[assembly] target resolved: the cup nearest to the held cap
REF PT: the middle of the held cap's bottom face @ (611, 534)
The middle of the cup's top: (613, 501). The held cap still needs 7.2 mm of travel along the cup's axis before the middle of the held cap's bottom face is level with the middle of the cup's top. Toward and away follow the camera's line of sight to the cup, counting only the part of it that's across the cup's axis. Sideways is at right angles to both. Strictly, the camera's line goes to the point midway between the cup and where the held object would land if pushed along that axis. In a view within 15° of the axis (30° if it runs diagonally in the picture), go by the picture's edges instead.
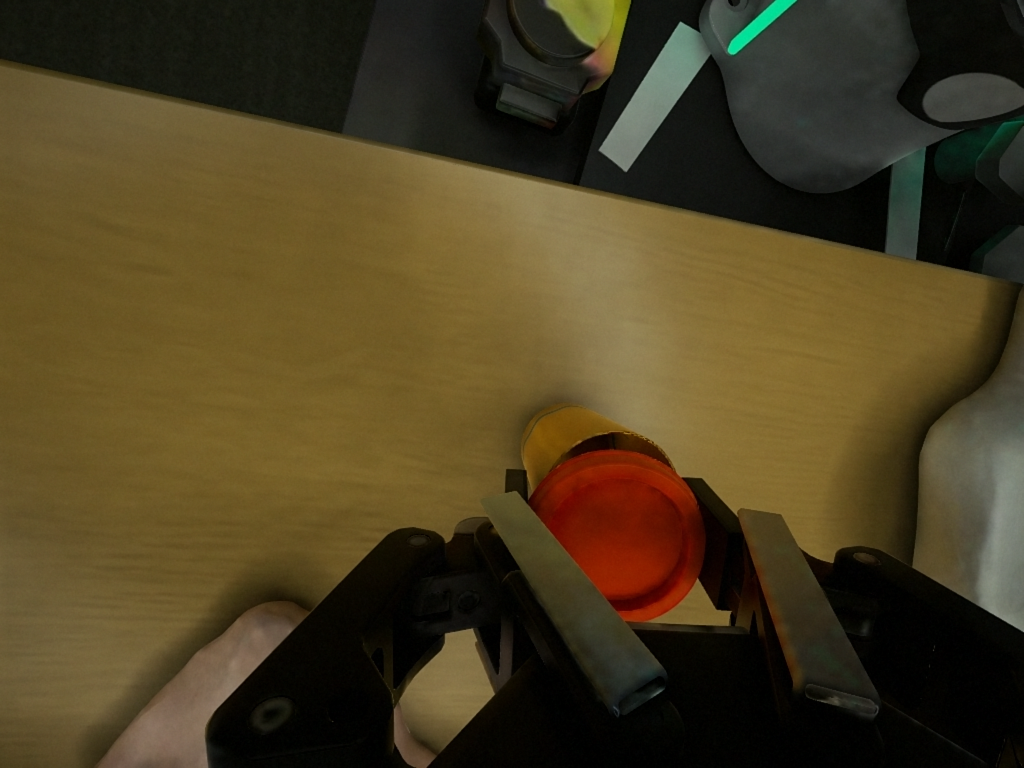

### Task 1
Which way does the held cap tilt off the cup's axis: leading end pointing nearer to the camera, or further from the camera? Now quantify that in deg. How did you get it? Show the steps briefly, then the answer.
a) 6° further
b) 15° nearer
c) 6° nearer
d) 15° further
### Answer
Leading end at (611, 534)
10 mm back along its center line: (619, 552)
If it were straight, that would be at (625, 549)
The difference has a component of 3.1 px nearer to the camera
At about 3.22 px/mm, that's 3.1 / 3.22 = 1.0 mm
Its tail end leans asin(1.0 / 10) = 6° that way, so its leading end points further from the camera
Final answer: a

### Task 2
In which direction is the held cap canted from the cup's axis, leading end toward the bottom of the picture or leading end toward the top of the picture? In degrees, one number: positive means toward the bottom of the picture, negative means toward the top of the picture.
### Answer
-10
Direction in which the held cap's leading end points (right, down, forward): [-0.03, -0.19, 0.98]
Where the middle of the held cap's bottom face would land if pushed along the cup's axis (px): (601, 524)
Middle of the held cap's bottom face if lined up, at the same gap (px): (623, 510)
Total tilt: 12°
